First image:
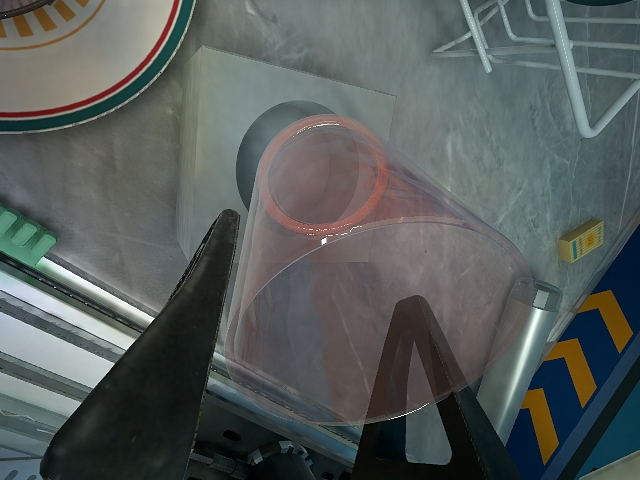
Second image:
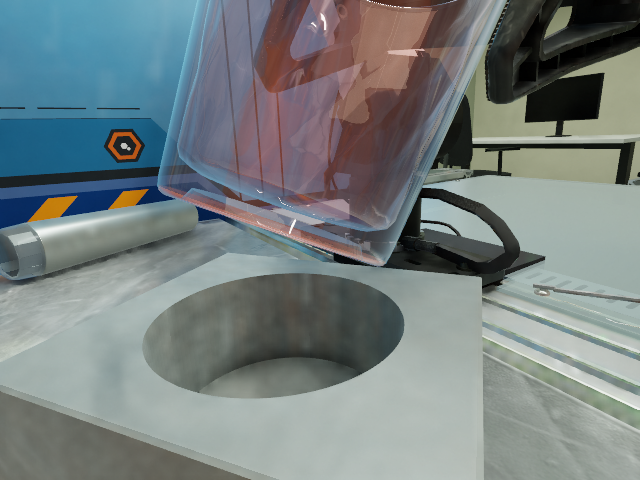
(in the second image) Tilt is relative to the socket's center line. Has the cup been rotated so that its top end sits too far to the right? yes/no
yes
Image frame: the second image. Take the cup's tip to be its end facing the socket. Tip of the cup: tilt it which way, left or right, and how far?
23° to the right
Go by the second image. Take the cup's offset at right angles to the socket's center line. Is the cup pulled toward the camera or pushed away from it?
pushed
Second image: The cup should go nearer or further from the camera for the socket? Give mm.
Nearer, 0.9 mm.
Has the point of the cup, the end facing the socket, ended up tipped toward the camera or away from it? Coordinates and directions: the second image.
Toward the camera
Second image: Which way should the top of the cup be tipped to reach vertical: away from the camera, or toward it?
toward
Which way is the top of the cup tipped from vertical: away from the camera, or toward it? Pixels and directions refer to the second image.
away
